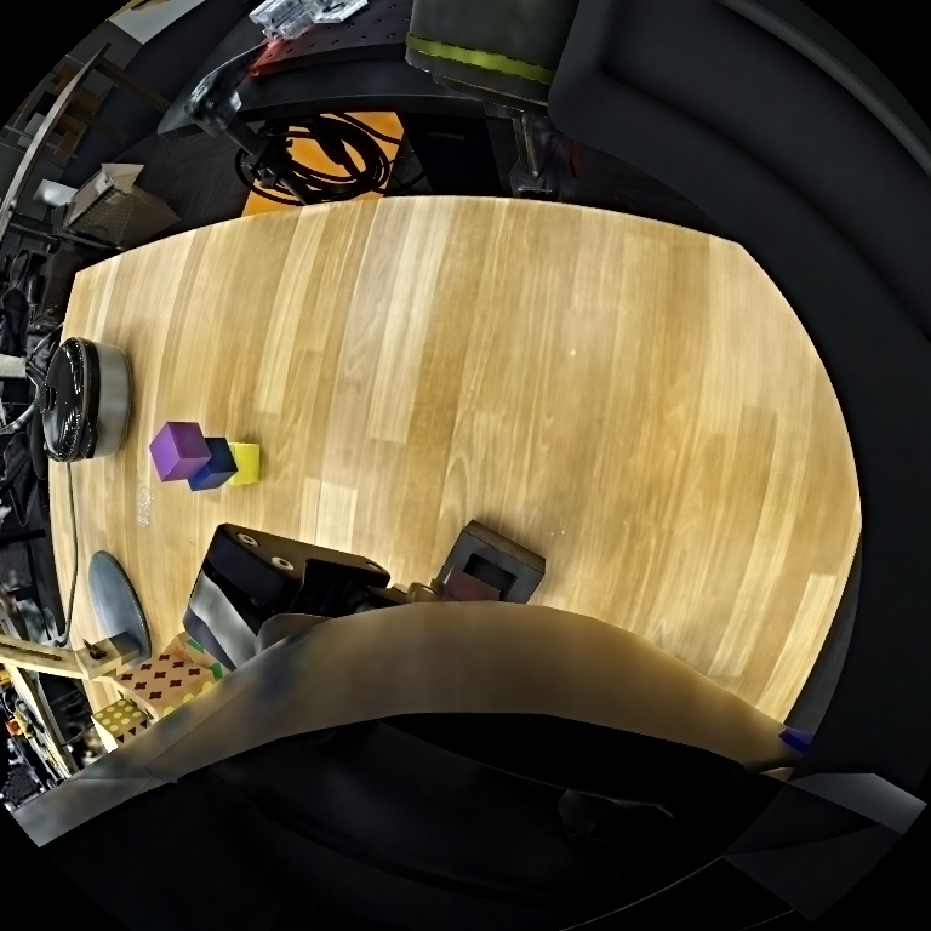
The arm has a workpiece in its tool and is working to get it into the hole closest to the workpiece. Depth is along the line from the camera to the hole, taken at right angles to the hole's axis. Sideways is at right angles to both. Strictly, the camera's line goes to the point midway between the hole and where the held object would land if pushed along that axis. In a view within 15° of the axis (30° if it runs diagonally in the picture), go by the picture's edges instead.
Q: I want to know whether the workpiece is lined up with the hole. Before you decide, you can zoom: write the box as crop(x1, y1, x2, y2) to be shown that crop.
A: crop(390, 500, 570, 680)
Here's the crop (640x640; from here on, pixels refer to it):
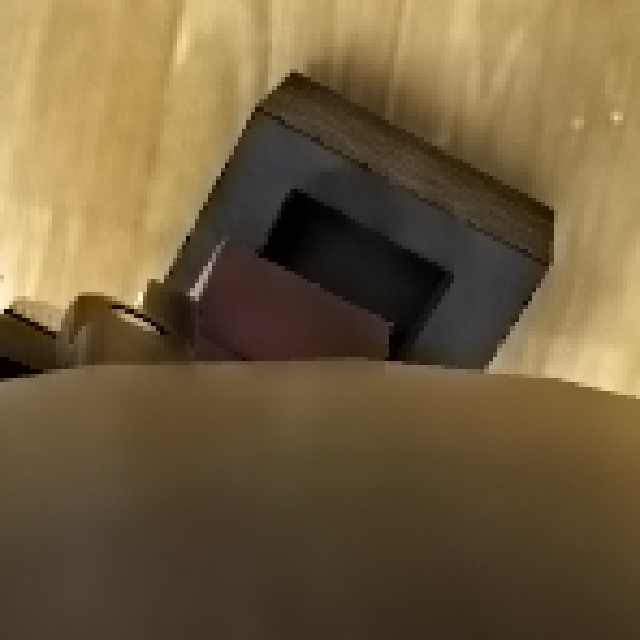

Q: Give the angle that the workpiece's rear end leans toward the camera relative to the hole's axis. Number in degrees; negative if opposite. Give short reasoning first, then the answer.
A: If it were straight, the workpiece would be seen about 26° from end-on
It's seen about 31° from end-on
Its rear end leans 31 - 26 = 5° away from the camera, so its leading end points toward the camera
Final answer: -5

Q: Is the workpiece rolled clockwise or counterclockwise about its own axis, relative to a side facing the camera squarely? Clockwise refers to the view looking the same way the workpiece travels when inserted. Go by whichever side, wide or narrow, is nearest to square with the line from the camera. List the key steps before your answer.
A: Across its leading end, its midline runs from [183, 304] to [346, 390]
Square to the camera, that would run from [175, 321] to [355, 373]
So it's rolled about 14° clockwise
Final answer: Clockwise

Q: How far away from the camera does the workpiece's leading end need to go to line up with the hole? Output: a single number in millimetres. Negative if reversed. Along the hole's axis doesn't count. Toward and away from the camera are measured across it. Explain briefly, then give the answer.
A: Leading end at [265, 348], hole at [331, 304]
Gap along the axis ≈ 12.5 mm
Pushed straight in, it lands at [283, 316]
Its miss has a component of 32.2 px away from the camera
Scale that way ≈ 6.32 px/mm
Offset = 32.2 / 6.32 = 5.1 mm
Final answer: -5.1
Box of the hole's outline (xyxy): [211, 186, 456, 417]
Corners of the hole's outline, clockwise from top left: [292, 186], [456, 275], [368, 417], [211, 330]
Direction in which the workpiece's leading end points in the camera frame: [0.14, -0.19, 0.97]
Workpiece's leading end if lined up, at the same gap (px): [315, 336]
